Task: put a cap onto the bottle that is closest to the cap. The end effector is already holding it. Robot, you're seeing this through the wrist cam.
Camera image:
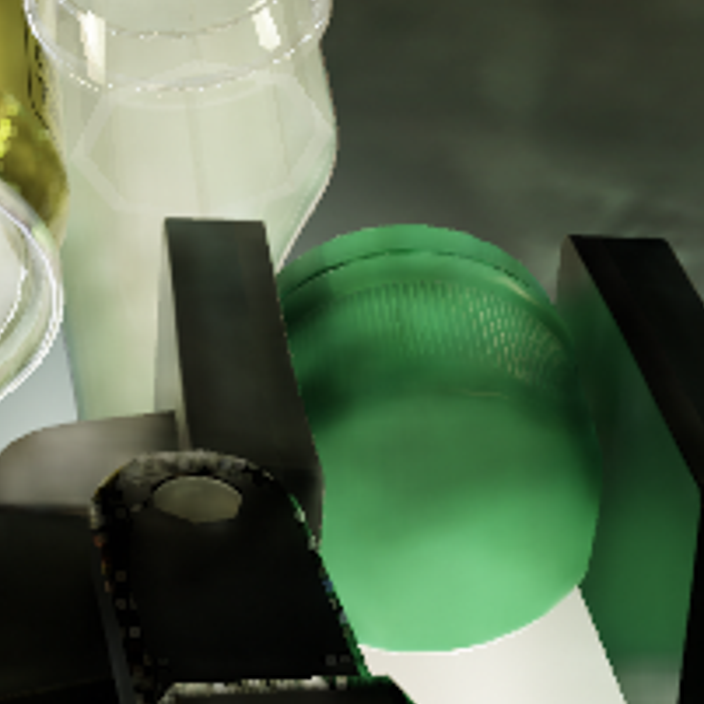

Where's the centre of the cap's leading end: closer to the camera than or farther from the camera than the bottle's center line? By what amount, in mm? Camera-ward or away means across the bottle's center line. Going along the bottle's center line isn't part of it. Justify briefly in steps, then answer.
Leading end at x=397, y=361, bottle at x=201, y=145
Gap along the axis ≈ 19.0 mm
Pushed straight on, it lands at x=358, y=161
Its miss has a component of 40.2 px farther from the camera
Scale that way ≈ 7.57 px/mm
Offset = 40.2 / 7.57 = 5.3 mm
So: farther, 5.3 mm

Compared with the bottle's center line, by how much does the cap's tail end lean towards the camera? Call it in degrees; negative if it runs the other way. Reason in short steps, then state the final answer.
If it were straight, the cap would be seen about 58° from end-on
It's seen about 38° from end-on
Its tail end leans 58 - 38 = 20° closer to the camera, so its leading end points farther from the camera
So: 20
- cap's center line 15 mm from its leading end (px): x=424, y=494
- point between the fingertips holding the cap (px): x=401, y=347
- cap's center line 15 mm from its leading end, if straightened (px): x=432, y=542
